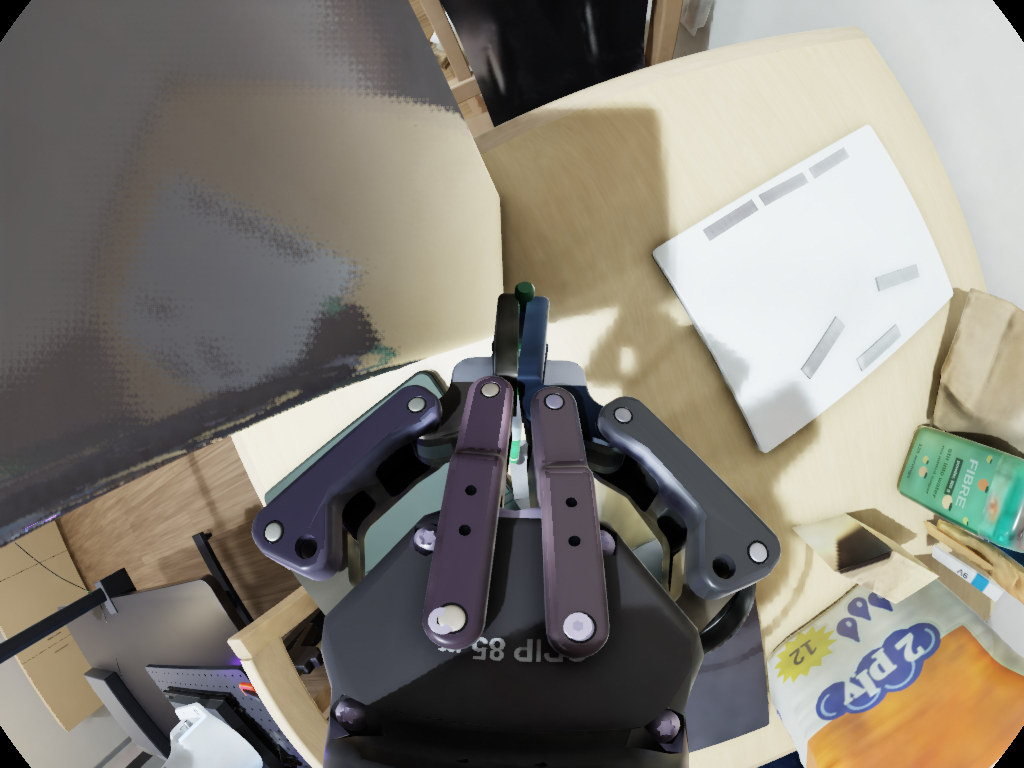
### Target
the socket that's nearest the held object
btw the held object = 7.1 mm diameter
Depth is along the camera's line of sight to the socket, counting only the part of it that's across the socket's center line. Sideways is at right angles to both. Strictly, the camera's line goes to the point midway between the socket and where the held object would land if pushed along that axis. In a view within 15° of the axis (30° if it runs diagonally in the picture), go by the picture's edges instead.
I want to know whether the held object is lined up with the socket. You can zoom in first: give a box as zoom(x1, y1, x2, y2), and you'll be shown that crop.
zoom(470, 400, 570, 500)
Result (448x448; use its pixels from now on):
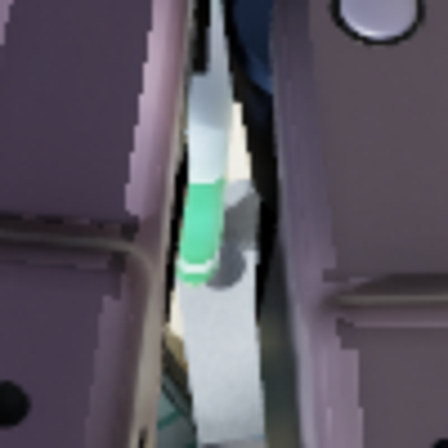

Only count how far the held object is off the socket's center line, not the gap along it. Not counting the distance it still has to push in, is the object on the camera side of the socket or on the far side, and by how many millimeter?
On the camera side, 2.2 mm.

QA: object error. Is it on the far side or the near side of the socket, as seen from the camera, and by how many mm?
Near side, 2.2 mm

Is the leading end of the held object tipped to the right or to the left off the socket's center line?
Left

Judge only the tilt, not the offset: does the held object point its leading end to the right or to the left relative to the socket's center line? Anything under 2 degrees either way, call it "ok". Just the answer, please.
Left

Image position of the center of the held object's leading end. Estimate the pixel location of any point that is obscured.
(193, 285)

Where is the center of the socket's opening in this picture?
(220, 264)

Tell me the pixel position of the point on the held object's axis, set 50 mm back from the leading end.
(200, 176)

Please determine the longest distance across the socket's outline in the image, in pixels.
52 px

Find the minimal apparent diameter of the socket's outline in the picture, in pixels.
49 px

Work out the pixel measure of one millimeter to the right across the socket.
6.2

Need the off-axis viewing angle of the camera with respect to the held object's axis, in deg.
17 degrees

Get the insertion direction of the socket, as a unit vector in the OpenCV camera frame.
[0.12, 0.43, 0.89]

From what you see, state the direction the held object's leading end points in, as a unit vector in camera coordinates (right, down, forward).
[-0.02, 0.47, 0.88]

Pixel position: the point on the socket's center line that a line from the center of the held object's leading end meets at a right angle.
(218, 260)

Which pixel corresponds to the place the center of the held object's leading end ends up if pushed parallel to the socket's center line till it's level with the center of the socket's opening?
(195, 290)

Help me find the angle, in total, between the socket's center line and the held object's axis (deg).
8 degrees

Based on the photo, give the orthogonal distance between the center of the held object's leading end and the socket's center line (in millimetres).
5.8 mm
